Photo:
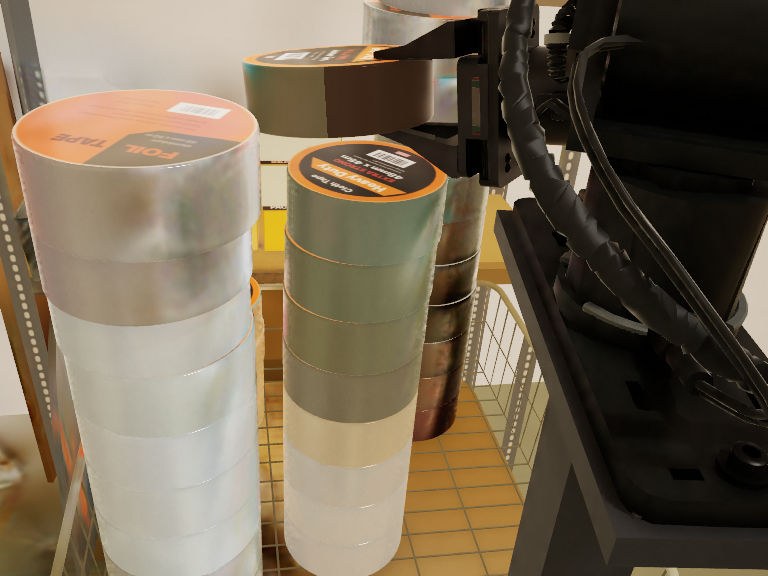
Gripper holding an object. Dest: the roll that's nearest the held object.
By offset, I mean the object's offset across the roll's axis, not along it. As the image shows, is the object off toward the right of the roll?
No
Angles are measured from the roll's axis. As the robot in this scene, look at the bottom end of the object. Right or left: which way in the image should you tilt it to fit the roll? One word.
left
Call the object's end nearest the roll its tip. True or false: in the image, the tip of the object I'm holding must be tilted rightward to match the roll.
False
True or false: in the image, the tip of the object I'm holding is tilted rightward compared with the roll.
True
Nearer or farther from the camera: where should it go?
farther
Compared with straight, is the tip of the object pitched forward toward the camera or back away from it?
The tip is pitched forward toward the camera.
